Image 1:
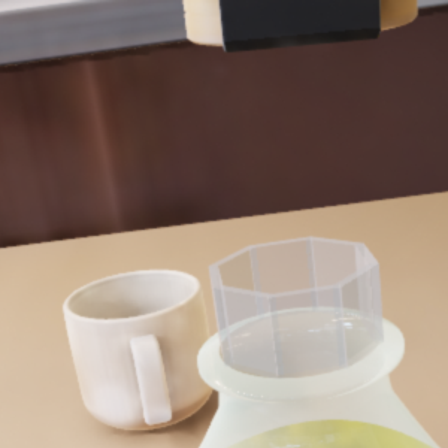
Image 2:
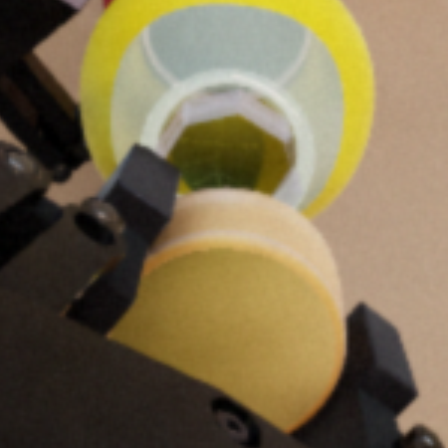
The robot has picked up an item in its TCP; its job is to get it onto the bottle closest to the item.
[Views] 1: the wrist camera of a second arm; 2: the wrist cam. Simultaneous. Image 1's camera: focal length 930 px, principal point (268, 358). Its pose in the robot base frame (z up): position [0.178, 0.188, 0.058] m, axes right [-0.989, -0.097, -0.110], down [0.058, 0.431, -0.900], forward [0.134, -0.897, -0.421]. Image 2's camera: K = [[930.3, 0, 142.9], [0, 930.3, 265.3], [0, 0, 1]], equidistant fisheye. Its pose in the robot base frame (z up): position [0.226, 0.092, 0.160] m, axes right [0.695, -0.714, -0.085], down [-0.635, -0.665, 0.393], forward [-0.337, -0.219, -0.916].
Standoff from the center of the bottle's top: 32.6 mm
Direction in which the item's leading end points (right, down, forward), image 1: [0.09, 0.90, 0.42]
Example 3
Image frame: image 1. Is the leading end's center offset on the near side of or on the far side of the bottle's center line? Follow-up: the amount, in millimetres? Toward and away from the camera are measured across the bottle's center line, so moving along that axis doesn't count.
3.8 mm to the far side
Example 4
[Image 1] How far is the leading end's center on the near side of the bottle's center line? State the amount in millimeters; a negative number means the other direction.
-3.8
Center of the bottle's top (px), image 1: (291, 264)
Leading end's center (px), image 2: (224, 295)
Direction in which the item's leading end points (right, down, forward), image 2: [0.09, -0.40, 0.91]
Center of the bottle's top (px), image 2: (226, 180)
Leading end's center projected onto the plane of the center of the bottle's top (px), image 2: (225, 214)
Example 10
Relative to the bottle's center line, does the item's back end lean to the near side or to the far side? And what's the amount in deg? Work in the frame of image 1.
0°
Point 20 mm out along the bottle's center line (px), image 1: (277, 129)
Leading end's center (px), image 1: (301, 28)
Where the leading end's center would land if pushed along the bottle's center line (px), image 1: (322, 253)
